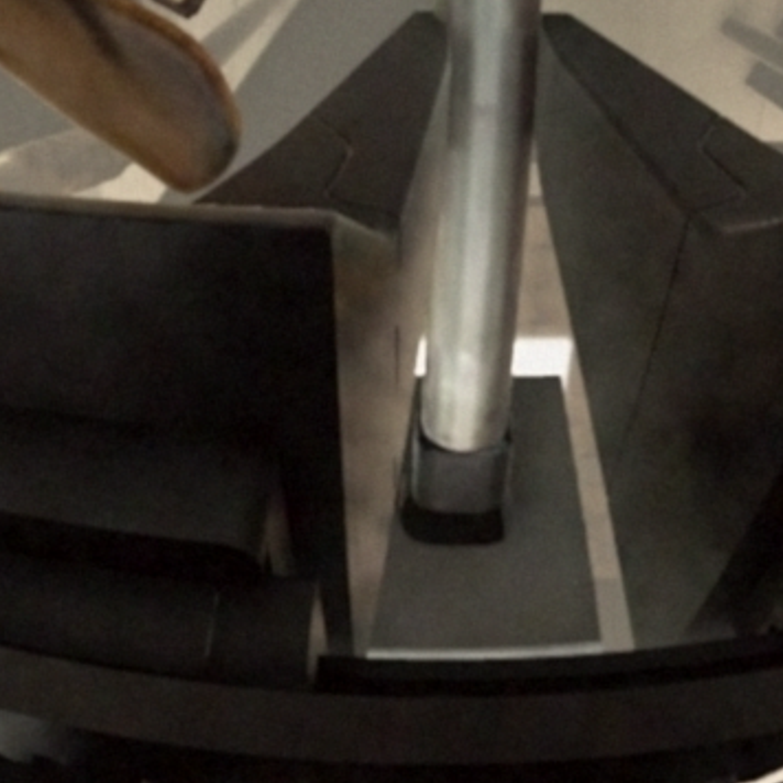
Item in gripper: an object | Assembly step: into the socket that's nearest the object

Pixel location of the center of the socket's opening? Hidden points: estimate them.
(456, 501)

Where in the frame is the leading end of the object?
(459, 486)

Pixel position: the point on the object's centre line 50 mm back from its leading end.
(477, 220)

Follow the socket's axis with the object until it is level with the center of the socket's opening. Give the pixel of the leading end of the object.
(458, 491)

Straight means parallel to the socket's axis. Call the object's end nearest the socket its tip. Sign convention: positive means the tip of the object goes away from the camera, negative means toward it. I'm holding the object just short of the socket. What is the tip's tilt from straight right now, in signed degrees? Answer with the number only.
-10

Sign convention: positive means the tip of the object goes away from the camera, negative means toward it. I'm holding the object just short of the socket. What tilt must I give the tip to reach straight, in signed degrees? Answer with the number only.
10

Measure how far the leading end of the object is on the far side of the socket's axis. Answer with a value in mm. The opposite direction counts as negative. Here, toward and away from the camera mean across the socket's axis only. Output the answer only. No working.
2

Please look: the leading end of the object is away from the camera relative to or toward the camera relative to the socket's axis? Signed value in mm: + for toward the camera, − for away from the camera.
-2
